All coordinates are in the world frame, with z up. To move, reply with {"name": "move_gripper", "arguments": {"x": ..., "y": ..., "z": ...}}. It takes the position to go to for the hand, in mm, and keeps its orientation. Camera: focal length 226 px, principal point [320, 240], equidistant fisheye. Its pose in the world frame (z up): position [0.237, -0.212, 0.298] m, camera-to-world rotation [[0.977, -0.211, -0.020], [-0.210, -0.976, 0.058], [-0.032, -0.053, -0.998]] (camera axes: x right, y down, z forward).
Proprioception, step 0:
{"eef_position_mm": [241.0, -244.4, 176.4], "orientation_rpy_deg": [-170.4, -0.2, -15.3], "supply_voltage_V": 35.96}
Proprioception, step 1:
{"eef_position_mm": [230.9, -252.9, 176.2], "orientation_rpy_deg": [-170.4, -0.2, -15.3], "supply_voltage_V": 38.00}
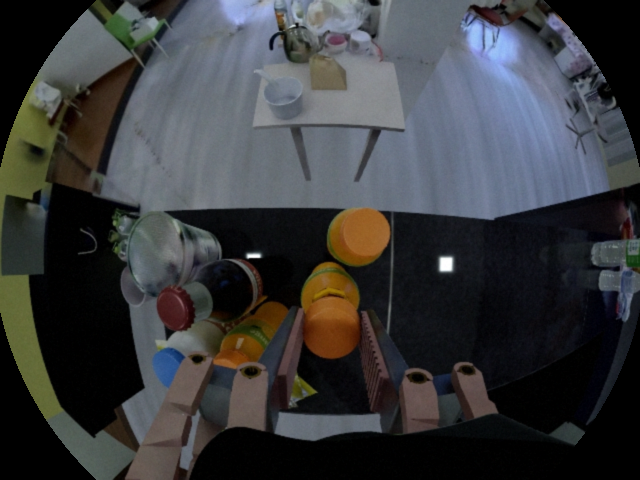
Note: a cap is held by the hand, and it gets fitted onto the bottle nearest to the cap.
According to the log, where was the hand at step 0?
[241.0, -244.4, 176.4]
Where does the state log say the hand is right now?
[230.9, -252.9, 176.2]
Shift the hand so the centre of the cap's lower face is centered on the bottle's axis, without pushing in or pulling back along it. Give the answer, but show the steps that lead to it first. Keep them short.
Now at [230.9, -252.9, 176.2]
Move by [0.7, 4.0, 0.0]
x: 230.9 + 0.7 = 231.6
y: -252.9 + 4.0 = -248.9
z: 176.2 + 0.0 = 176.2
Answer: {"name": "move_gripper", "arguments": {"x": 231.6, "y": -248.9, "z": 176.2}}
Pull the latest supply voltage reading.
38.00 V
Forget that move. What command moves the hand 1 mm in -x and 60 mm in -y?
{"name": "move_gripper", "arguments": {"x": 229.9, "y": -312.9, "z": 176.2}}
